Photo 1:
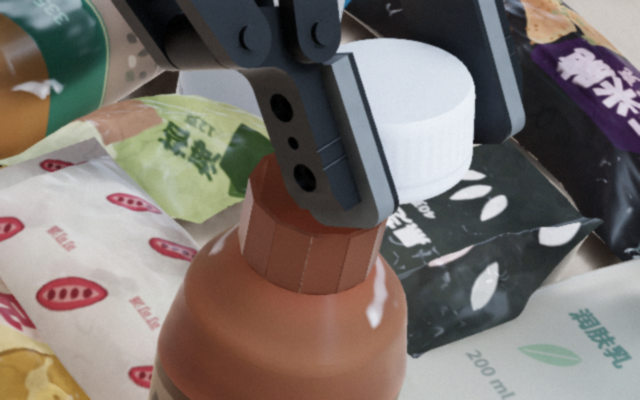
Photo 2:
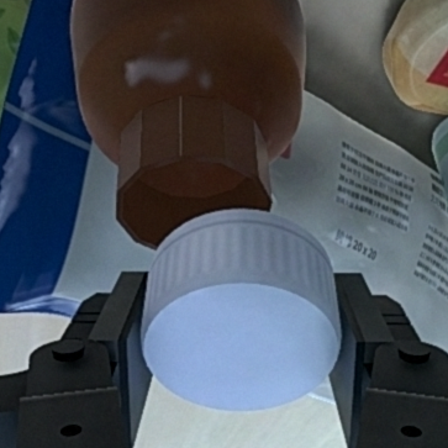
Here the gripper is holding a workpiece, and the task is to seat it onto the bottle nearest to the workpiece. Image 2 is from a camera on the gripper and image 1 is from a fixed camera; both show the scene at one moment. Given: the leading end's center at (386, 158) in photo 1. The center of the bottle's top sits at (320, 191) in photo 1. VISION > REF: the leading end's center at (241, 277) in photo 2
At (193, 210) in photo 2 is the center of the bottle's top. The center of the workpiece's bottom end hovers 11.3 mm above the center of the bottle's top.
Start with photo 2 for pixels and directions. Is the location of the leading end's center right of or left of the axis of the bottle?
Right
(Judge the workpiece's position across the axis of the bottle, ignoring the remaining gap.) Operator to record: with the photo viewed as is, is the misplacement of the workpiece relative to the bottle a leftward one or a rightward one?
Rightward
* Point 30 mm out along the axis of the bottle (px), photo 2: (195, 333)
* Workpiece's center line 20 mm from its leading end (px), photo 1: (387, 82)
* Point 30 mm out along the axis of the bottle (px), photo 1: (344, 87)
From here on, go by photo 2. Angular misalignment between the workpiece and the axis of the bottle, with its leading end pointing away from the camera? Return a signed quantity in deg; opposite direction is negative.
11
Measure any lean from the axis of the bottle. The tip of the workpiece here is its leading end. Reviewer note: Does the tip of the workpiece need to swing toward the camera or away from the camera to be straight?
The tip needs to swing 11° toward the camera.
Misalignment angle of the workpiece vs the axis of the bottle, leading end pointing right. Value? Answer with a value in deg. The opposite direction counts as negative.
3
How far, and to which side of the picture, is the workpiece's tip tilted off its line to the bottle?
3° to the right
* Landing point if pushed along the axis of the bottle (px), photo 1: (376, 196)
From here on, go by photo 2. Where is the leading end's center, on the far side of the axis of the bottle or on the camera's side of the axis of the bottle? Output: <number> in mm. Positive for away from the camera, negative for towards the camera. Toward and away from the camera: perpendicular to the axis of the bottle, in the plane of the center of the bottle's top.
9
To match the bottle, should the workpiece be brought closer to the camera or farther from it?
Closer
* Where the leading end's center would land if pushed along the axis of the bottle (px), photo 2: (238, 235)
